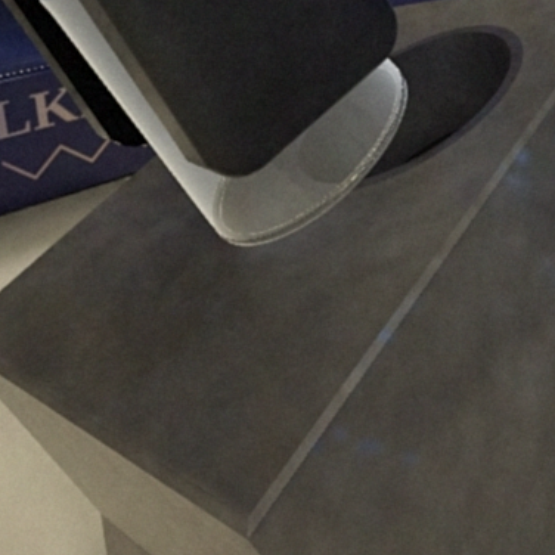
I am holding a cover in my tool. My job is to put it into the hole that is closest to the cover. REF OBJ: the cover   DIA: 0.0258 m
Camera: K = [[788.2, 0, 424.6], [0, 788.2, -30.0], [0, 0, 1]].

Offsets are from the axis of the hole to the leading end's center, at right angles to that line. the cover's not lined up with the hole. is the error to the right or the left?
to the left
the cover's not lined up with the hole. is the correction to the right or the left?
to the right
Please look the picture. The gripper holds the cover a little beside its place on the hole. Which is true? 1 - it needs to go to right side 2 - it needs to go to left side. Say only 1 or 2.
1
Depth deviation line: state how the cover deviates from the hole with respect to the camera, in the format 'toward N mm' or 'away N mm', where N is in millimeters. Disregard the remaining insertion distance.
toward 4.5 mm
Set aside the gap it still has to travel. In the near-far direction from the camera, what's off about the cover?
It's too near the camera.
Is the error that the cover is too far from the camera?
No
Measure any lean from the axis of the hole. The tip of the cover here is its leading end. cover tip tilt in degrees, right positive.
8
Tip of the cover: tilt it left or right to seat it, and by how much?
Left by 8°
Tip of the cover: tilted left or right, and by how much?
Right by 8°
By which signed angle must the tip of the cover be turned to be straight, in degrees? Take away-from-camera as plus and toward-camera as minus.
-5°
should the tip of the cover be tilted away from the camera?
no
